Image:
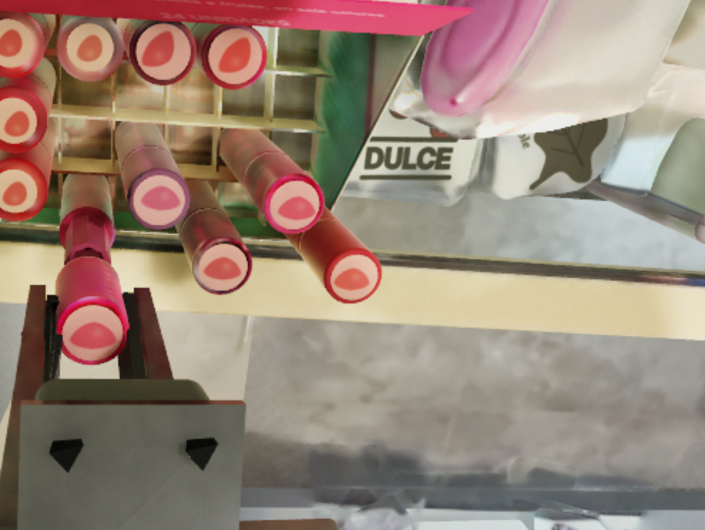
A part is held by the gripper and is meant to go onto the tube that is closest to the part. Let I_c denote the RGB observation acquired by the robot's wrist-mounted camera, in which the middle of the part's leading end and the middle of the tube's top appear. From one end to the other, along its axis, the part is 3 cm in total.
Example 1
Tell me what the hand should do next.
Shift the part 2.1 mm toward the camera. Then guide it straight on.
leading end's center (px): (87, 286)
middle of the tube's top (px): (88, 264)
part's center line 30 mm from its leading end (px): (92, 333)
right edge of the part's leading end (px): (120, 285)
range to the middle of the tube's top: 22.7 cm
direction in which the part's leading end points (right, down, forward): [-0.15, -0.32, 0.94]
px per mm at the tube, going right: 3.7
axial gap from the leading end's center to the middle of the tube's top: 11.5 mm
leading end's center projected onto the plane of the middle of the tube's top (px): (87, 271)
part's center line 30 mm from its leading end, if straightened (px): (88, 334)
